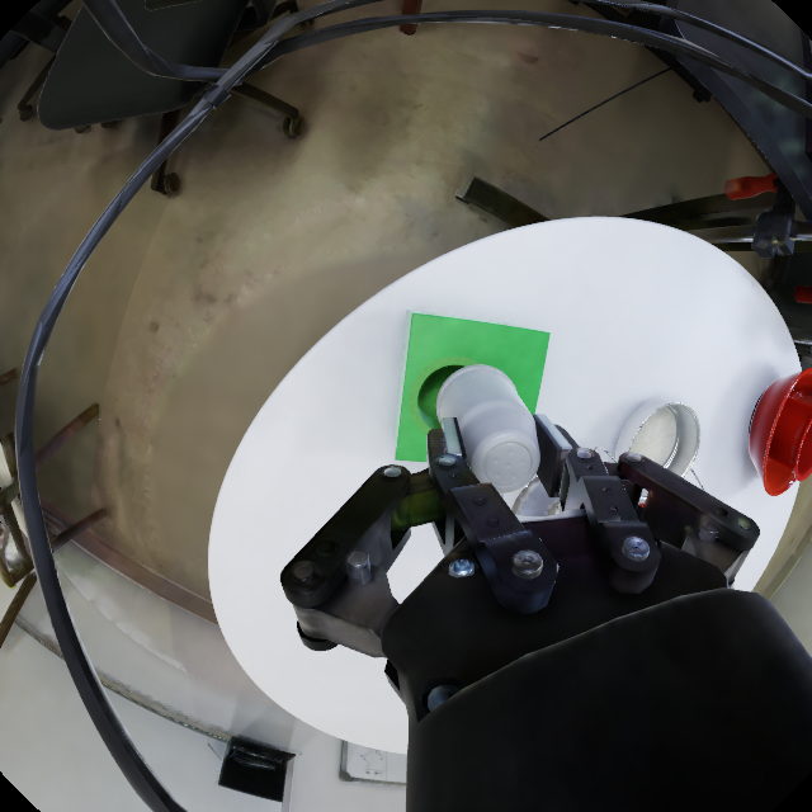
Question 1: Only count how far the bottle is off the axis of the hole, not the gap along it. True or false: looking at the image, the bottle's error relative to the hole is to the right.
True
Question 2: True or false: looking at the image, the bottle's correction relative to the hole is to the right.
False
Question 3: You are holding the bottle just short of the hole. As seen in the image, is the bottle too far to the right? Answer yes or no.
Yes
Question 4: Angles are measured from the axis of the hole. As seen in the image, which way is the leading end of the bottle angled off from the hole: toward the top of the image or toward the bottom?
top
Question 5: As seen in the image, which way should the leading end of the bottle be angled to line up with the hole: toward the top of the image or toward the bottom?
bottom
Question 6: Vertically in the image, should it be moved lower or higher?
Lower
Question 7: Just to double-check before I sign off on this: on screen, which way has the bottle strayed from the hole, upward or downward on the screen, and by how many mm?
Upward, 7.8 mm
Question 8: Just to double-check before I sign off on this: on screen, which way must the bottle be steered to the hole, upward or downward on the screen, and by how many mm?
Downward, 7.8 mm
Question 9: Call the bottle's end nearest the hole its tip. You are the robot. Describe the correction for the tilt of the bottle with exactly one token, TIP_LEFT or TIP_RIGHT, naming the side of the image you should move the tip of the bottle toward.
TIP_LEFT
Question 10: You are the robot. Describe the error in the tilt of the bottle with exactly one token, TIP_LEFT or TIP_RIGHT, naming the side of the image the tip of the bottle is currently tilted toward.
TIP_RIGHT
